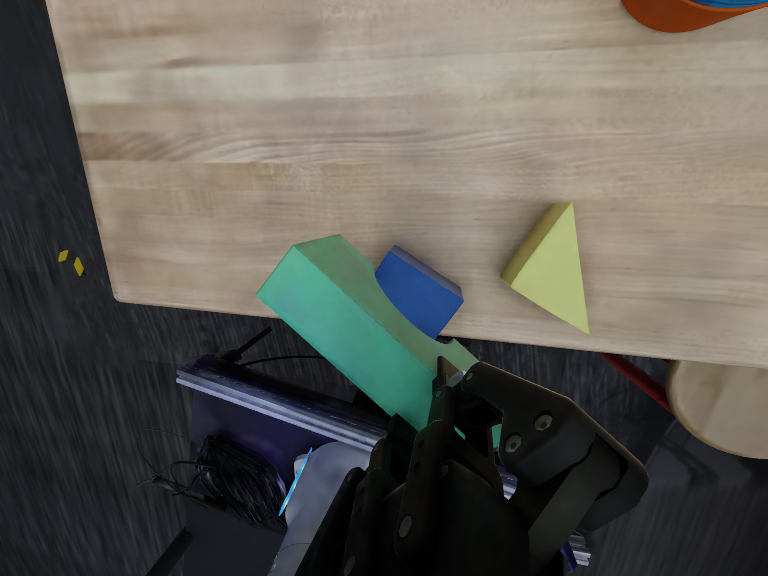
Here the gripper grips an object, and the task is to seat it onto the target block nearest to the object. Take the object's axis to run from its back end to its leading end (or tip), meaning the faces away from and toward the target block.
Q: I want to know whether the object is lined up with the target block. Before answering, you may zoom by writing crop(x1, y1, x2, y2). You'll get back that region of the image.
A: crop(280, 170, 550, 440)
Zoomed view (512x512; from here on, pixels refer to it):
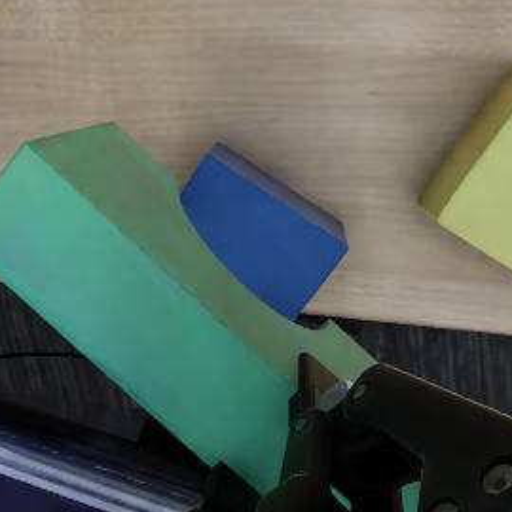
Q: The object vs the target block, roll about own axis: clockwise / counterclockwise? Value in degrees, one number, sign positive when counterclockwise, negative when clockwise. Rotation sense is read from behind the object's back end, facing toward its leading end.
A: -9.3
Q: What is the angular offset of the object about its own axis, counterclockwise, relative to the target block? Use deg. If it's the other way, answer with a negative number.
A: -9.3
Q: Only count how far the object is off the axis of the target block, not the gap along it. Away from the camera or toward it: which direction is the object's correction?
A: Away from the camera.
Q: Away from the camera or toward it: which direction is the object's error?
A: Toward the camera.
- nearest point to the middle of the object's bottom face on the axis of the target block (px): [223, 289]
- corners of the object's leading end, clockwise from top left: [113, 120], [394, 375], [328, 429], [59, 187]
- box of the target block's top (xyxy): [122, 151, 352, 372]
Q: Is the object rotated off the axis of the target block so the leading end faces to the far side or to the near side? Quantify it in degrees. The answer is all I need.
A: 1.2° to the far side
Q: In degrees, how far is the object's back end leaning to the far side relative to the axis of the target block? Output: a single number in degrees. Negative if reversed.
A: -1.2
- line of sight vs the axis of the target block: 21.3°
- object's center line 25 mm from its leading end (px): [215, 303]
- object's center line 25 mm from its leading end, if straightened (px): [215, 305]
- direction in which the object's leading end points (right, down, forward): [0.18, -0.25, 0.95]
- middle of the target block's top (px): [232, 267]
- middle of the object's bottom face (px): [224, 280]
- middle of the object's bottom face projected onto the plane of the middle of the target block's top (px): [233, 258]
